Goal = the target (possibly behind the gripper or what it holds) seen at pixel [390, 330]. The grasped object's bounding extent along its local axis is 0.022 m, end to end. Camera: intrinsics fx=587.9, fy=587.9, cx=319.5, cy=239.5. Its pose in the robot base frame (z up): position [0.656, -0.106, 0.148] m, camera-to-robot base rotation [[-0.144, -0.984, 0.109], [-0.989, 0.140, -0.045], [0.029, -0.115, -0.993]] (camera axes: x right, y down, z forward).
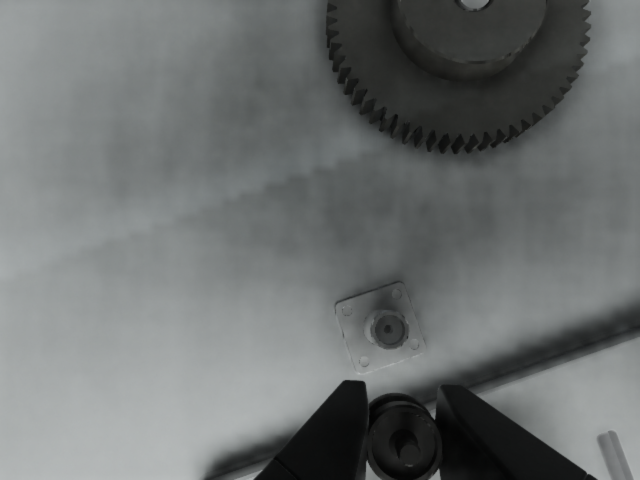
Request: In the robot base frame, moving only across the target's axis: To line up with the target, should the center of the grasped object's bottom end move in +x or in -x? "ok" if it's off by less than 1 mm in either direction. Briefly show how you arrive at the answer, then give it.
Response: Move right ≈ 0.2 mm, along [-0.14, -0.99, 0.00]
Move down in the image ≈ -19.2 mm, along [-0.99, 0.14, 0.00]
x: 0.2 × -0.14 + -19.2 × -0.99 = 19.0 mm
So: +x

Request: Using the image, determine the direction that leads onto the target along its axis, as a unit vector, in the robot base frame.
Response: [0.00, 0.00, -1.00]

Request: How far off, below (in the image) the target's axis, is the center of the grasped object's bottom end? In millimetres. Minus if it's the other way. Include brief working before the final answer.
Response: Leading end at [395, 431], target at [390, 330]
Gap along the axis ≈ 6.9 mm
Pushed straight on, it lands at [390, 424]
Its miss has a component of 94.4 px down in the image
Scale that way ≈ 4.92 px/mm
Offset = 94.4 / 4.92 = 19.2 mm
So: 19.2

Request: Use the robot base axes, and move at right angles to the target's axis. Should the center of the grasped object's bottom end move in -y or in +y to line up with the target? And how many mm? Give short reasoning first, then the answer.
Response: Move right ≈ 0.2 mm, along [-0.14, -0.99, 0.00]
Move down in the image ≈ -19.2 mm, along [-0.99, 0.14, 0.00]
y: 0.2 × -0.99 + -19.2 × 0.14 = -2.9 mm
So: -y, 2.9 mm

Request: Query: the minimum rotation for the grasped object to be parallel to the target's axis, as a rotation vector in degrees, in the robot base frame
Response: [3, -3, 0]

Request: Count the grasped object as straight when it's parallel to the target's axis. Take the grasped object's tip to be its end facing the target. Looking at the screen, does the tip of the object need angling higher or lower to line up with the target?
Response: Higher

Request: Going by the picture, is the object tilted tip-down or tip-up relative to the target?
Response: tip-down

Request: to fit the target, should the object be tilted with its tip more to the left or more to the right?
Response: left

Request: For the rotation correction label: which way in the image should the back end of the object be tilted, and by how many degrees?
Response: Right, 3°
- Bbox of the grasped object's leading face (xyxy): [357, 392, 433, 471]
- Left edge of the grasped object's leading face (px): [357, 431]
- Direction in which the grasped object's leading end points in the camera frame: [0.03, 0.16, 0.99]
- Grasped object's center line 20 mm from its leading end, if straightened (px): [415, 457]
